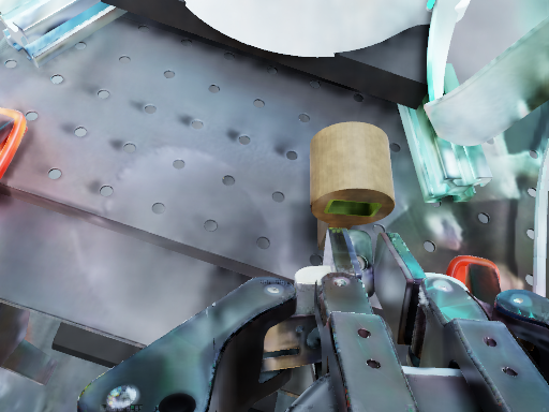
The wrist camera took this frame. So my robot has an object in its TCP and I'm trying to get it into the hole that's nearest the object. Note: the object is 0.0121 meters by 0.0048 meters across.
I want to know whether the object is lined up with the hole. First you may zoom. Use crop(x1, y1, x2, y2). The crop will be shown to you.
crop(300, 180, 410, 290)
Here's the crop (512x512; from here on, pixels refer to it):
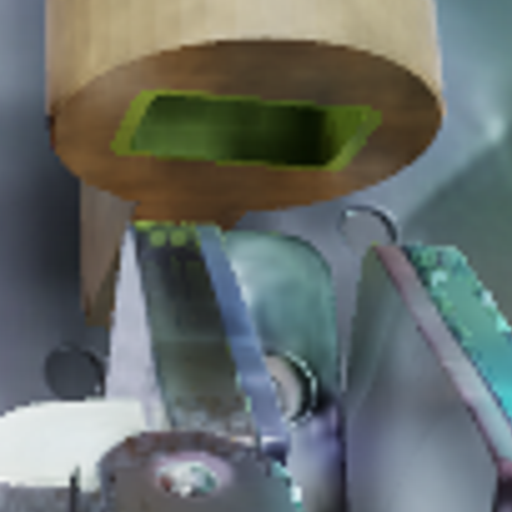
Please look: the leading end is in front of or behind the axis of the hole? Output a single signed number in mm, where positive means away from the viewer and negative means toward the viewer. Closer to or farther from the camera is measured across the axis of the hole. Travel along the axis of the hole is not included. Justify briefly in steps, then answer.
Leading end at [250, 238], hole at [244, 132]
Gap along the axis ≈ 8.5 mm
Pushed straight in, it lands at [245, 144]
Its miss has a component of 12.7 px away from the viewer
Scale that way ≈ 5.48 px/mm
Offset = 12.7 / 5.48 = 2.3 mm
Answer: 2.3
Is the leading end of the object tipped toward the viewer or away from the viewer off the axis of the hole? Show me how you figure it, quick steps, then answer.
If it were straight, the object would be seen about 66° from end-on
It's seen about 72° from end-on
Its rear end leans 72 - 66 = 6° away from the viewer, so its leading end points toward the viewer
Answer: toward
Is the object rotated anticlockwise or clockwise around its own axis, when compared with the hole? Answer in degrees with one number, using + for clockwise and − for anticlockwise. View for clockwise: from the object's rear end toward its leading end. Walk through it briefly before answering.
Across its leading end, its midline runs from [189, 234] to [311, 242]
Matched to the hole, that would run from [189, 235] to [312, 242]
So it's rolled about 2° clockwise
Answer: 2
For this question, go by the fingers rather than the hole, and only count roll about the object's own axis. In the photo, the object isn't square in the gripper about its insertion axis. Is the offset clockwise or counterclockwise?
Clockwise
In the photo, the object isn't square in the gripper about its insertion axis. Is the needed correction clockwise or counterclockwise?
Counterclockwise
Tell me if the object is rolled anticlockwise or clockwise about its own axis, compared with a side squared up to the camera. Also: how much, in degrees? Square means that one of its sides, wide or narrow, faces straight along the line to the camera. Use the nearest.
21° clockwise
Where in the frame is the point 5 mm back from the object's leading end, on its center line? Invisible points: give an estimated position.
[254, 298]
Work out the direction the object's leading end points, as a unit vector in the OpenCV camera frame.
[0.00, -0.93, 0.37]
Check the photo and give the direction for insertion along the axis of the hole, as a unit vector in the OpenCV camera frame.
[0.02, -0.89, 0.46]
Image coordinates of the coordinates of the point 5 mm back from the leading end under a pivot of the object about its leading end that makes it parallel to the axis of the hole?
[254, 296]
